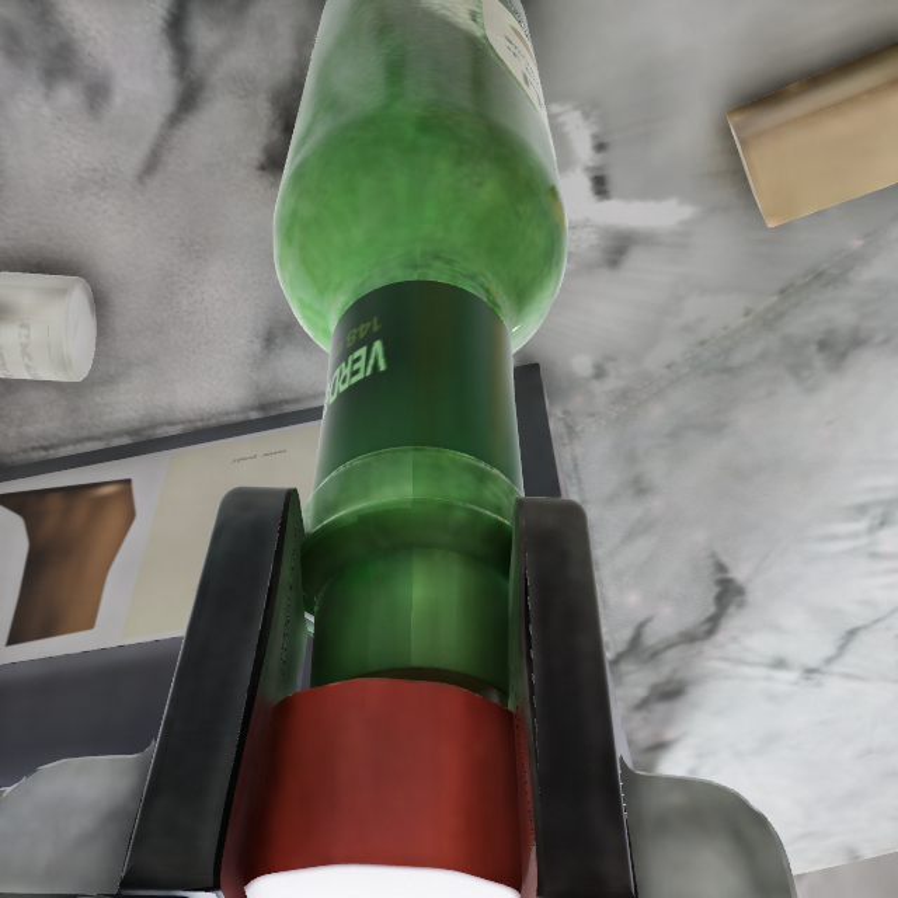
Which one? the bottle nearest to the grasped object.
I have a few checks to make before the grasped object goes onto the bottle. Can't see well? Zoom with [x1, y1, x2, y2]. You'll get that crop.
[140, 488, 550, 898]
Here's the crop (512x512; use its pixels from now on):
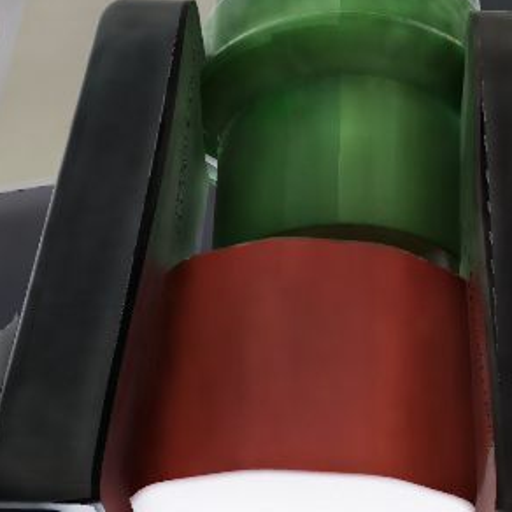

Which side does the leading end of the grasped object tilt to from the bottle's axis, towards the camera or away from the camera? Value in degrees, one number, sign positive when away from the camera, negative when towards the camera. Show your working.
Leading end at (316, 307)
10 mm back along its center line: (308, 453)
If it were straight, that would be at (311, 447)
The difference has a component of 6.1 px away from the camera
At about 6.21 px/mm, that's 6.1 / 6.21 = 1.0 mm
Its rear end leans asin(1.0 / 10) = 6° that way, so its leading end points towards the camera
Answer: -6

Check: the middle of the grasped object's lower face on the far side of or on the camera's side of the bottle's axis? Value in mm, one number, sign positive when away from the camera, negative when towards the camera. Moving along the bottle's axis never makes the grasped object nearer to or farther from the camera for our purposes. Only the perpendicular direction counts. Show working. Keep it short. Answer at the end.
Leading end at (316, 307), bottle at (343, 298)
Gap along the axis ≈ 2.4 mm
Pushed straight on, it lands at (317, 277)
Its miss has a component of 20.7 px towards the camera
Scale that way ≈ 6.84 px/mm
Offset = 20.7 / 6.84 = 3.0 mm
Answer: -3.0

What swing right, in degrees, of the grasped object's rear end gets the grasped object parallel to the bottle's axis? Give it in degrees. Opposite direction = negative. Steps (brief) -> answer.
Leading end at (316, 307)
10 mm back along its center line: (308, 453)
If it were straight, that would be at (311, 447)
The difference has a component of 2.4 px left
At about 15.14 px/mm, that's 2.4 / 15.14 = 0.2 mm
Its rear end leans asin(0.2 / 10) = 1° that way, so its leading end points right
Answer: 1

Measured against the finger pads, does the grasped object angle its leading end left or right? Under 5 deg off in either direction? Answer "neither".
neither
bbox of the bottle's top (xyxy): [209, 224, 477, 360]
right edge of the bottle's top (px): (478, 300)
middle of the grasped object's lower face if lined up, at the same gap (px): (342, 328)
